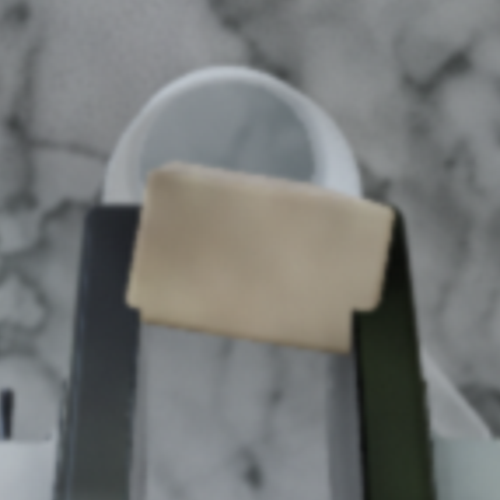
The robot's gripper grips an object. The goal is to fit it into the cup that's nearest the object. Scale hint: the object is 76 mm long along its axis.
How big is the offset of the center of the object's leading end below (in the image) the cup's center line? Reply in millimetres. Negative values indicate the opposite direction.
-0.4
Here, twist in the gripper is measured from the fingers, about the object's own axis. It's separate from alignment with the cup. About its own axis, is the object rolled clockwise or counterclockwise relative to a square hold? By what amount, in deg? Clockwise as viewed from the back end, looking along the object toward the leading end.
Clockwise, 9°
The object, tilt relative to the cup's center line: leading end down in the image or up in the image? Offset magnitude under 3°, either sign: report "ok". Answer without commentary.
Down
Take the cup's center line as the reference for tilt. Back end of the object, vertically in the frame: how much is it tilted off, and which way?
8°, up
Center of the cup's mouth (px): (233, 205)
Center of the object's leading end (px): (236, 218)
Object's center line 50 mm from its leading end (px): (249, 243)
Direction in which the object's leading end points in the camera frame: [0.08, 0.09, 0.99]
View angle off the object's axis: 4°
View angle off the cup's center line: 11°
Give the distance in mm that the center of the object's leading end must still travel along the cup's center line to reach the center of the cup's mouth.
Can't tell exactly when looking along the axis: roughly 3 to 24 mm. A side view would settle it.
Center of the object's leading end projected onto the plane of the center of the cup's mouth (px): (234, 203)
